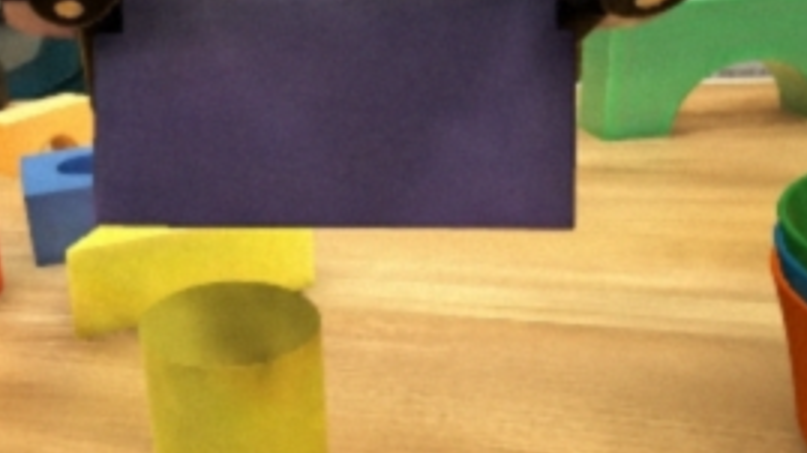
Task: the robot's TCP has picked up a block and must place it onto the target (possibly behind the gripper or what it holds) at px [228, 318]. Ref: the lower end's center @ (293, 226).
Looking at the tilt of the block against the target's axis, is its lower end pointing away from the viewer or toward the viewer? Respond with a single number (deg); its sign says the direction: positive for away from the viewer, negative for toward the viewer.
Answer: -21
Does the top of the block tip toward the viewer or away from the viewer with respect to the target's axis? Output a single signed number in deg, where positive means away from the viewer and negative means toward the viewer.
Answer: 21
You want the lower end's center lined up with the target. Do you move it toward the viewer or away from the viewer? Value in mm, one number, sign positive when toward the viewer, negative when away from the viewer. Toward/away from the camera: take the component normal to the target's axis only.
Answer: 2.1
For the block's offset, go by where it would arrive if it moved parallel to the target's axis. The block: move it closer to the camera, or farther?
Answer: Closer
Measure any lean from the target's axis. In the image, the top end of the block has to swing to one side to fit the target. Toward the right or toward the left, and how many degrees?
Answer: Toward the left, 5°
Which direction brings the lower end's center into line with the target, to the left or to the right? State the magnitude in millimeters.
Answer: left, 14.6 mm
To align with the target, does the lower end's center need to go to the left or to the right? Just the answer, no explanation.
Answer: left
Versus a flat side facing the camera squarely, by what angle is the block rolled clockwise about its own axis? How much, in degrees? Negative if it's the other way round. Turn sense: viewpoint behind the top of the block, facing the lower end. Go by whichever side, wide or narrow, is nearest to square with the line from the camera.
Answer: -10
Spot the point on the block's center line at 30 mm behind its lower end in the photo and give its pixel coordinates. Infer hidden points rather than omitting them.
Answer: (293, 78)
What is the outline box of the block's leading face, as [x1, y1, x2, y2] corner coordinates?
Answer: [92, 223, 583, 232]
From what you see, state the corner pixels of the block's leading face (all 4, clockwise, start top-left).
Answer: (92, 229), (115, 223), (418, 225), (583, 232)
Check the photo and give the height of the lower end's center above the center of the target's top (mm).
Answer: 18.8 mm
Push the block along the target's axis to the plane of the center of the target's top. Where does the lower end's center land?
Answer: (298, 310)
